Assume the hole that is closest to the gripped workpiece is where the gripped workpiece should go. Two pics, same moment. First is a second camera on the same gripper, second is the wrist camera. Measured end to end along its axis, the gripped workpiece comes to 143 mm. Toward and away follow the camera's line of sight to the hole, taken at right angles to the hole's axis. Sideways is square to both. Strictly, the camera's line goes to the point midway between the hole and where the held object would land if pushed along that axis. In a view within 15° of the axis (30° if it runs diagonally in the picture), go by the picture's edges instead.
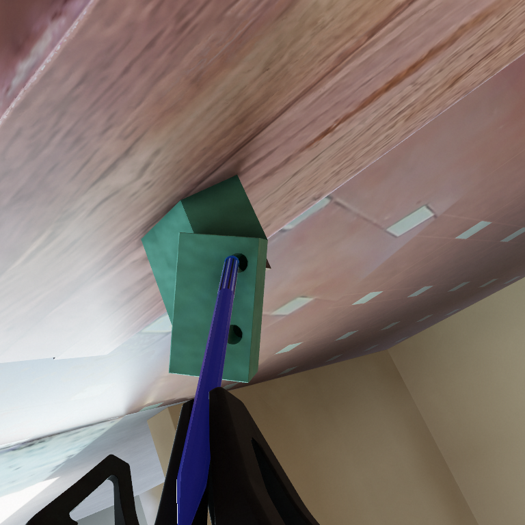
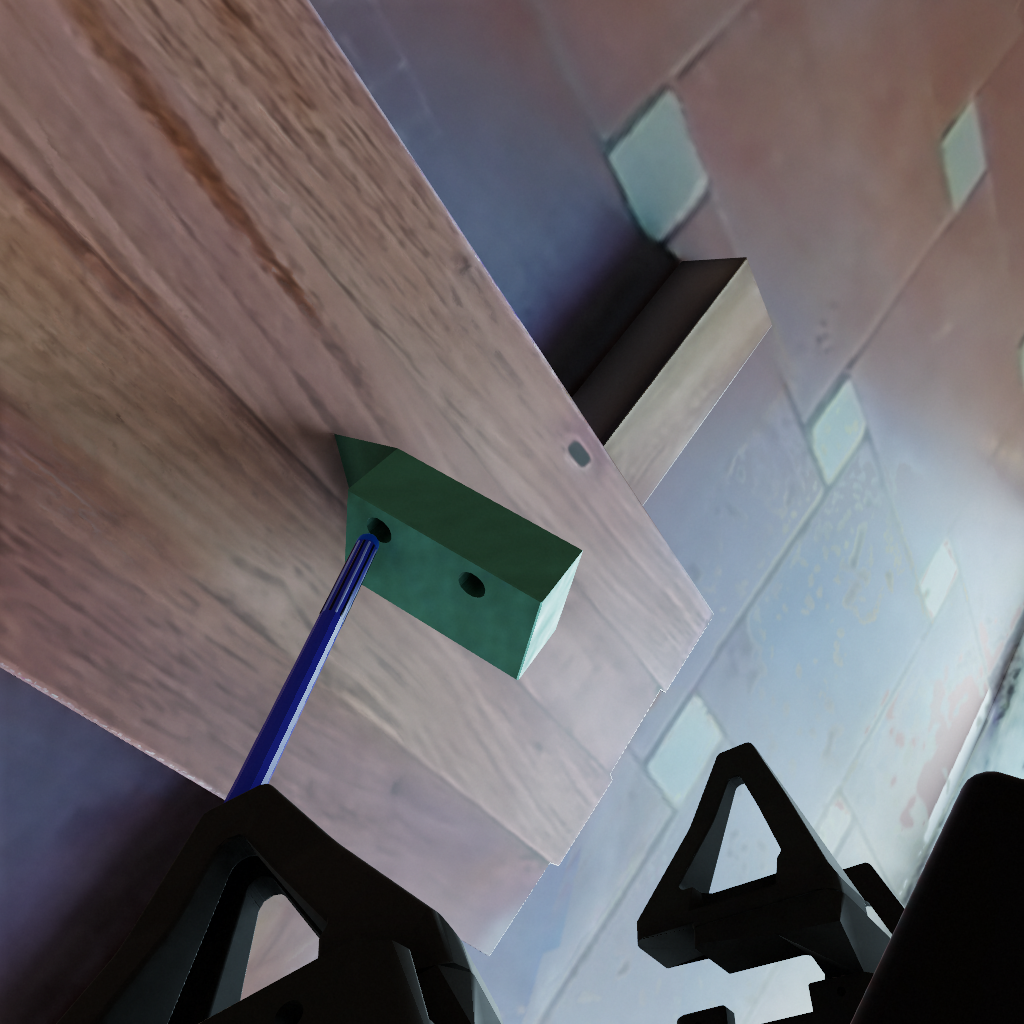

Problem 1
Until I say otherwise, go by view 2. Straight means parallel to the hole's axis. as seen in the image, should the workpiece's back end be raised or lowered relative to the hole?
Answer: it should be raised.
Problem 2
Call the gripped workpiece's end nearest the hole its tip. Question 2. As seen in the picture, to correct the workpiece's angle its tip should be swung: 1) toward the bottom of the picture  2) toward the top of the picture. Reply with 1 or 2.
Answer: 1
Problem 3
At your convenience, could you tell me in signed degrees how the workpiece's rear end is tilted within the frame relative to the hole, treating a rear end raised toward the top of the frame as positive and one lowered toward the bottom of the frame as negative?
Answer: -13°
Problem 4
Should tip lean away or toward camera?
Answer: toward
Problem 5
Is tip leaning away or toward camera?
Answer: away
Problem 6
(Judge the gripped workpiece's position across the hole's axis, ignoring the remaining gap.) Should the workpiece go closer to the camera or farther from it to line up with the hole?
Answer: Closer
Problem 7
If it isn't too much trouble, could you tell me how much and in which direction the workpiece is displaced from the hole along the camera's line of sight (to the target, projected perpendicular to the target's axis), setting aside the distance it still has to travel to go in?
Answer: 2 mm away from the camera
